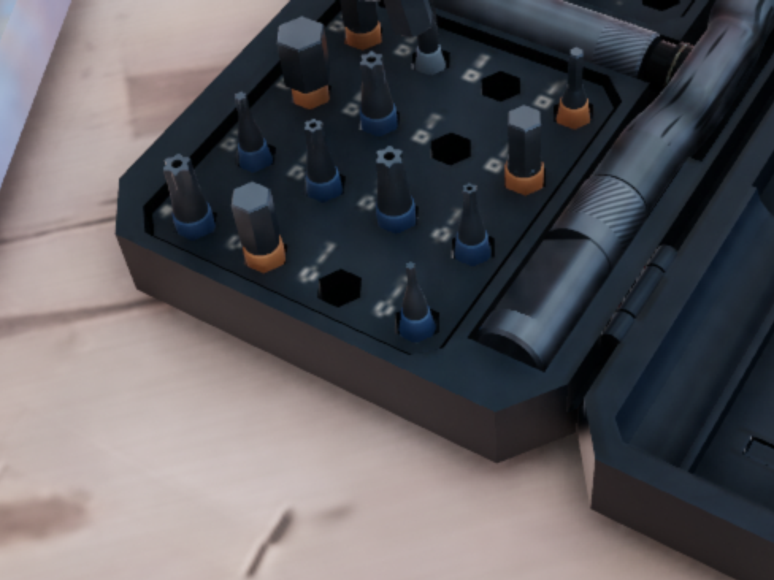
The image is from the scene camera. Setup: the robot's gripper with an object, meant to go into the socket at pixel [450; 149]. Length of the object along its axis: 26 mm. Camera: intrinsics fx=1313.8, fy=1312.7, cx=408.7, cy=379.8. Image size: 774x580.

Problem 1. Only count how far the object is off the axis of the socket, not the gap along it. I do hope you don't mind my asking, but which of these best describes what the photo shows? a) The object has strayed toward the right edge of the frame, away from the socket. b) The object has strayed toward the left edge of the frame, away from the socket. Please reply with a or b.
b

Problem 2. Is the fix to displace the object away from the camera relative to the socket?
No

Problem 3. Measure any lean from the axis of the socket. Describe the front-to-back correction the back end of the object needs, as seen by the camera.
Leaning toward the camera

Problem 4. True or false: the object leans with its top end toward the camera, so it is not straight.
False

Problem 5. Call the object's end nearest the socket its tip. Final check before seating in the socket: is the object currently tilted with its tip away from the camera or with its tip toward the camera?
It is tilted with its tip 5° toward the camera.

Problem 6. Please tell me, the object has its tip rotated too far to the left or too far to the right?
Too far to the right.

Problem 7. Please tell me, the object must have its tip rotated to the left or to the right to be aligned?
To the left.

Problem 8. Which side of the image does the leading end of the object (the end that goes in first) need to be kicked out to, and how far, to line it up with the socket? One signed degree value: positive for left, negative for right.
11°
